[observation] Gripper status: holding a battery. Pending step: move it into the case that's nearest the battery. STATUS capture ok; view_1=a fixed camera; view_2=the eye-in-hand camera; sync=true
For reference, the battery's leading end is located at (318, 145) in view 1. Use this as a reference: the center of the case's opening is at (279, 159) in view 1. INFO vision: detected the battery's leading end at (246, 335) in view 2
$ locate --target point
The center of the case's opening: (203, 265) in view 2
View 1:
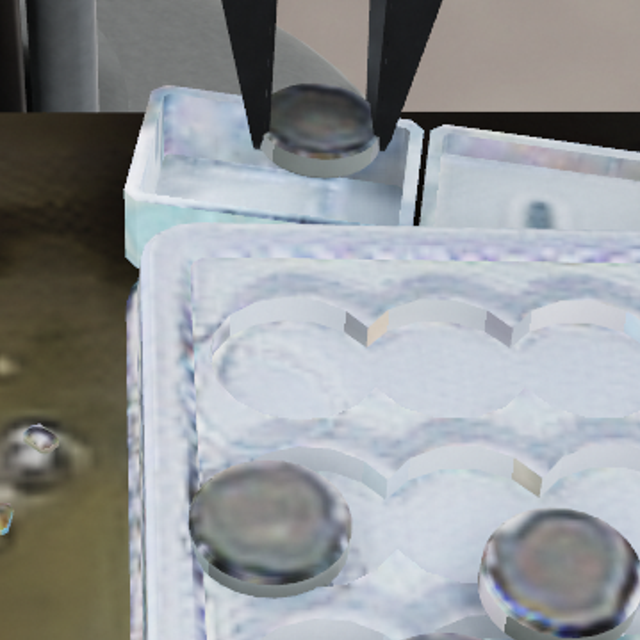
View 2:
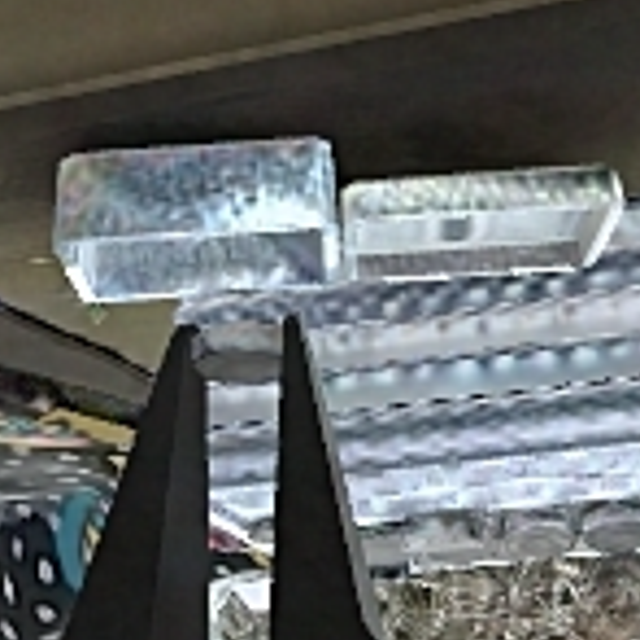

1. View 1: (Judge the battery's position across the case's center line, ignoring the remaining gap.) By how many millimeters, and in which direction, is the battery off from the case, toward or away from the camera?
4.6 mm toward the camera

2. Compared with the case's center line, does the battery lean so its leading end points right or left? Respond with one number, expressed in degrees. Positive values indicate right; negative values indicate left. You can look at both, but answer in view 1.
0
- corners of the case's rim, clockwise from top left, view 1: (164, 92), (411, 128), (398, 229), (137, 192)
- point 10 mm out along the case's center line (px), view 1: (284, 74)
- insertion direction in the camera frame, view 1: [-0.15, 0.63, 0.76]
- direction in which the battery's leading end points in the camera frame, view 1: [-0.14, 0.65, 0.74]
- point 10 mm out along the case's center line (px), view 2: (204, 370)
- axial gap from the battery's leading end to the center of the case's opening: 5.8 mm
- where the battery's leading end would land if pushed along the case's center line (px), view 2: (244, 277)
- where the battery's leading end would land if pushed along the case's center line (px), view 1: (314, 193)

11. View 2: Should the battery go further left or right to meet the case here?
left
